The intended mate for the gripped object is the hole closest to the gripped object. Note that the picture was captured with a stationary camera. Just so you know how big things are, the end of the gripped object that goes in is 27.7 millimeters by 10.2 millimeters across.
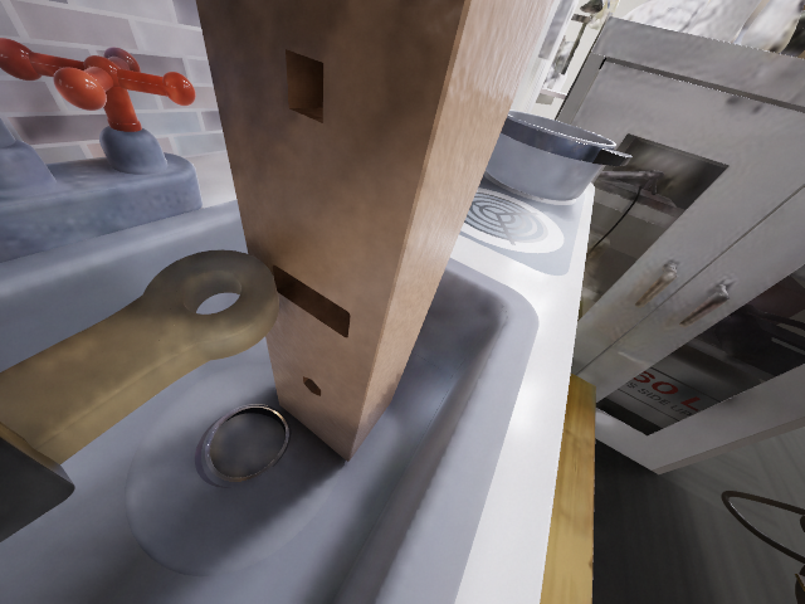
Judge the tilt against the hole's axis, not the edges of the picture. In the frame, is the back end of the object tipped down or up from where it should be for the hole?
down

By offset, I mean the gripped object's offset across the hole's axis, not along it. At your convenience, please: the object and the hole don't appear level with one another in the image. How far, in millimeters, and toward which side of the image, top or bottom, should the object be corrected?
Toward the bottom, 13.3 mm

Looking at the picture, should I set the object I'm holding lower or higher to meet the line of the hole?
lower

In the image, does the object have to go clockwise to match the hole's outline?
No.

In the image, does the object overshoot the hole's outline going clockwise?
Yes.

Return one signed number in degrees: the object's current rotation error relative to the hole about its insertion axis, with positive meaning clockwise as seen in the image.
6.4

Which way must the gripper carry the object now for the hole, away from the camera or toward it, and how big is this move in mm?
Toward the camera, 7.4 mm.

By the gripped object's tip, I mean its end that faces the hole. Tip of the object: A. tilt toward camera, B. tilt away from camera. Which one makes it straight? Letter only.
B

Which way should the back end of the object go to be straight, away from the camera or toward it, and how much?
Toward the camera, 7.3 degrees.

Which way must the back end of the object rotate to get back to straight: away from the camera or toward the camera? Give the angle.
Toward the camera, 7.3°
